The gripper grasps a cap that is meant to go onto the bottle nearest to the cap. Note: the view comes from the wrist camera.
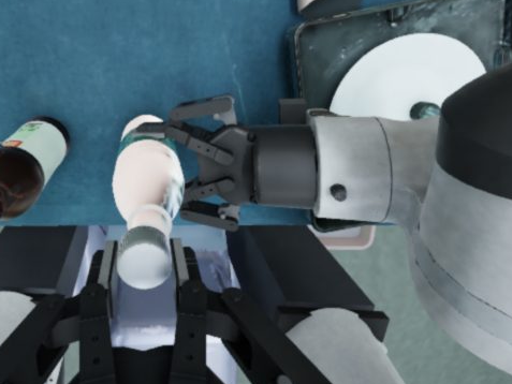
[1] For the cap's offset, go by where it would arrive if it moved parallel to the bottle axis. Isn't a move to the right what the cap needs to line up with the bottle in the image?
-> Yes
